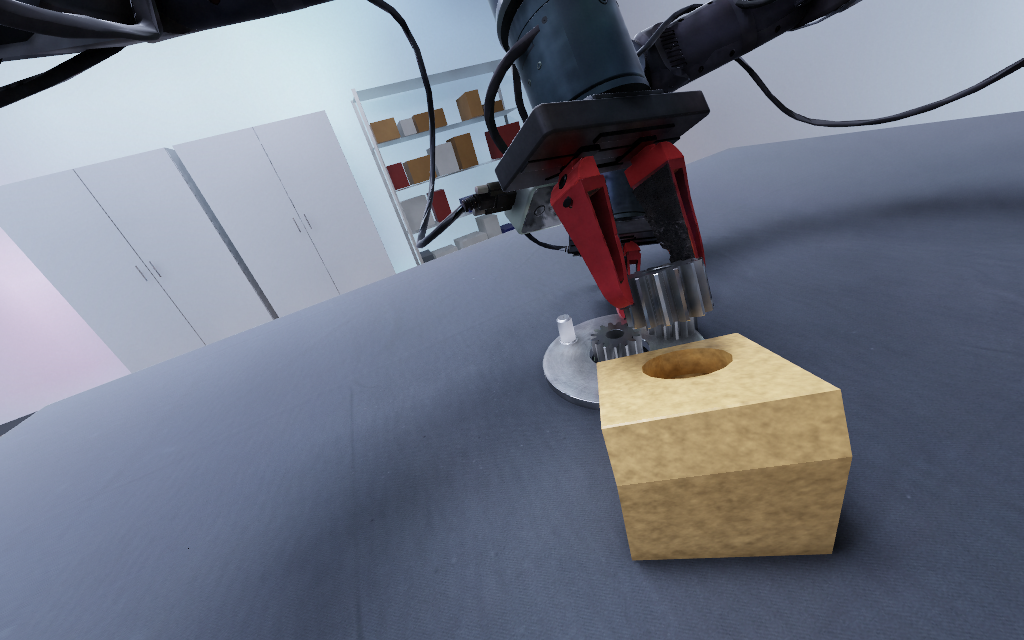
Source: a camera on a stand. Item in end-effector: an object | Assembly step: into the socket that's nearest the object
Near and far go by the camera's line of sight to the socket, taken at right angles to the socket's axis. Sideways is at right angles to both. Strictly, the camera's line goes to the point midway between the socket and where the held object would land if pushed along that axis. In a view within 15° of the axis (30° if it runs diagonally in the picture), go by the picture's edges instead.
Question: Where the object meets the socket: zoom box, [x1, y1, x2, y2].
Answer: [560, 230, 730, 400]
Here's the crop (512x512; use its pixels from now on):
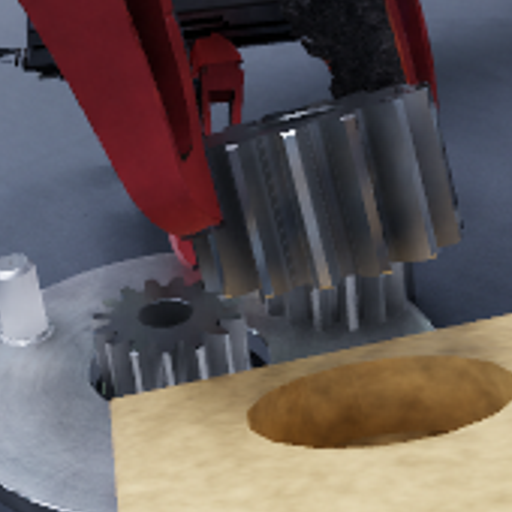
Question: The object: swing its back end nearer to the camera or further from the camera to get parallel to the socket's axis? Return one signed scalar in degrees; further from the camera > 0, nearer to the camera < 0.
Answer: 0
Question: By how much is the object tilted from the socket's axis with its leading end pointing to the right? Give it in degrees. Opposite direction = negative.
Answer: 1
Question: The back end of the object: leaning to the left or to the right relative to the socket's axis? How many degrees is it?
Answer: Left, 1°
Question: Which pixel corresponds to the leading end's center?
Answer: (327, 259)
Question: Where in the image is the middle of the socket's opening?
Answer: (375, 398)
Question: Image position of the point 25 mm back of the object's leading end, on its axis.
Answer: (293, 120)
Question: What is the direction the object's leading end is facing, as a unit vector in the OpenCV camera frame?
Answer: [0.29, 0.95, 0.12]
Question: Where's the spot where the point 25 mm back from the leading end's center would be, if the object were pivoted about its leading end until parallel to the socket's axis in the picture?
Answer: (294, 119)
